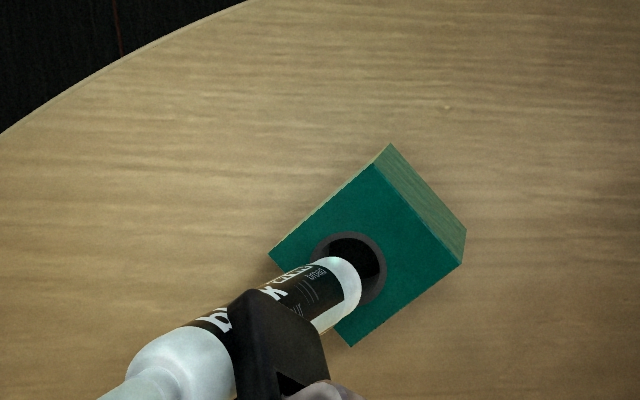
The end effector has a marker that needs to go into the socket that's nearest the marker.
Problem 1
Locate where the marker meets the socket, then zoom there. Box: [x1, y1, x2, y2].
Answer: [240, 170, 430, 360]
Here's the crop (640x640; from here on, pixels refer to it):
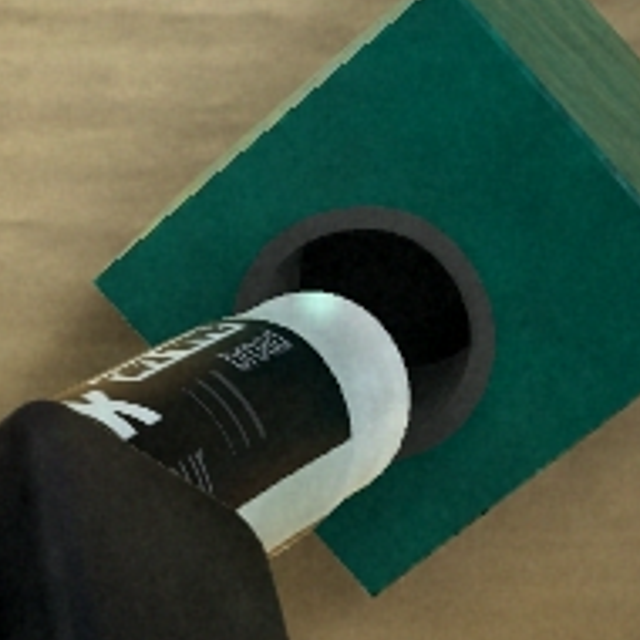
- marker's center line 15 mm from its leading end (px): [250, 428]
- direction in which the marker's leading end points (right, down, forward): [0.33, -0.07, 0.94]
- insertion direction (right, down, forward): [0.24, -0.24, 0.94]

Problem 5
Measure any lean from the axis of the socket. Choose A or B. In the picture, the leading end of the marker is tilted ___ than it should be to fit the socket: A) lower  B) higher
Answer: A

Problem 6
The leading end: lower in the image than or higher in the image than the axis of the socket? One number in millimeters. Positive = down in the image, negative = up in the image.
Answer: 2

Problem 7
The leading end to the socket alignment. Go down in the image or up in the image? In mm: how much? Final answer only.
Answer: 2 mm up
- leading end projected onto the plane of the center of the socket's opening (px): [332, 354]

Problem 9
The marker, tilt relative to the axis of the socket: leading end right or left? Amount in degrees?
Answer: 6° right

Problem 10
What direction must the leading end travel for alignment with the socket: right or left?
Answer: right

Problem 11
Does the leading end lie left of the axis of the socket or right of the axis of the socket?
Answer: left
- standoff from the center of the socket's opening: 10 mm
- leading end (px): [308, 393]
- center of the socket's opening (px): [358, 333]
